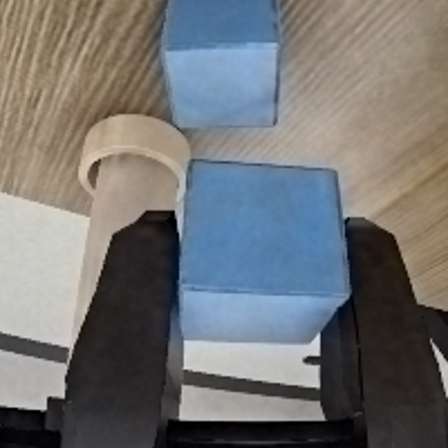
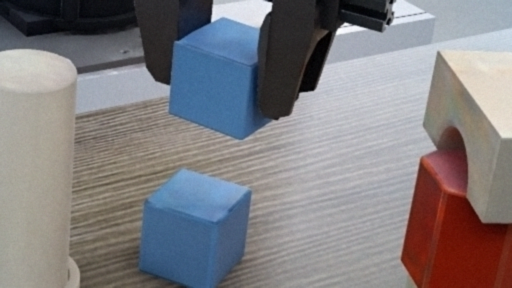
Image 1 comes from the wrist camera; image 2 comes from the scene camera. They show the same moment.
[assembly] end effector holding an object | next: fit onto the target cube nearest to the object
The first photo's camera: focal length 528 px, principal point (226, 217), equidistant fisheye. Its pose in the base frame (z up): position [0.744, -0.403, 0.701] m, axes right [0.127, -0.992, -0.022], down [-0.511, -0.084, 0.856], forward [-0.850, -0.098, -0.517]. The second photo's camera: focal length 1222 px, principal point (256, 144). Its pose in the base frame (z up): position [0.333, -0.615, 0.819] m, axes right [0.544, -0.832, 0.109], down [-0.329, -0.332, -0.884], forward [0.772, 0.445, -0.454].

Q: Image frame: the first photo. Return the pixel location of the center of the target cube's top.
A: (223, 90)

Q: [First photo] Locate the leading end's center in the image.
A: (253, 203)

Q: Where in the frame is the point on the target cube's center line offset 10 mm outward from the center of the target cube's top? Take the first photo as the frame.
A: (222, 119)

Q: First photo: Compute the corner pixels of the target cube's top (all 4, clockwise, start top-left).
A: (158, 46), (282, 43), (279, 129), (174, 130)

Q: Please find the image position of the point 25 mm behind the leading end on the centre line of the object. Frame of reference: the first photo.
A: (254, 313)

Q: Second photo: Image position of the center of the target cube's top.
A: (199, 194)

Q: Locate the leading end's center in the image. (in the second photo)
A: (227, 113)

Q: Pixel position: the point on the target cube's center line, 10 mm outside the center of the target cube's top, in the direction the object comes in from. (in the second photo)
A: (201, 169)

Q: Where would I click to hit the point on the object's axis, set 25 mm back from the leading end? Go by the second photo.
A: (235, 45)

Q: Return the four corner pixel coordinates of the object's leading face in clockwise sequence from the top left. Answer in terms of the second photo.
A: (166, 113), (215, 85), (287, 112), (241, 142)

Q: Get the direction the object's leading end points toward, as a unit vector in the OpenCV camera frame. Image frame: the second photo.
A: [-0.11, 0.88, 0.47]

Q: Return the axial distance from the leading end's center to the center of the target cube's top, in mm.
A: 34 mm

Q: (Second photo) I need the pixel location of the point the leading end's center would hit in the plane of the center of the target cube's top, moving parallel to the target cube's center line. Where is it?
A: (218, 200)

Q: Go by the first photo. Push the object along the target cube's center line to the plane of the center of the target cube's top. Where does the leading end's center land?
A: (252, 89)

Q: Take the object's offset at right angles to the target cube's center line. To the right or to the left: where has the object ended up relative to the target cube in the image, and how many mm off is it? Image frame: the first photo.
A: To the right, 7 mm

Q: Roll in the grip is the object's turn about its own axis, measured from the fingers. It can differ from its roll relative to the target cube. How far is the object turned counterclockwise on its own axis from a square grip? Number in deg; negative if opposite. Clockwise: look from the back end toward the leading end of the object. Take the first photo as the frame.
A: -6.7

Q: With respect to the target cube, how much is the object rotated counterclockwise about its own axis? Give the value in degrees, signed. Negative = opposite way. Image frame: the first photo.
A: -8.4

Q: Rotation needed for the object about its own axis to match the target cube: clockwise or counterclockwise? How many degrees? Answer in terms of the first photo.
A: Counterclockwise, 8.4°

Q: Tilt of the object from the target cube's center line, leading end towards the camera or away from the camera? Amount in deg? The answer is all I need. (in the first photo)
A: Towards, 0.7°
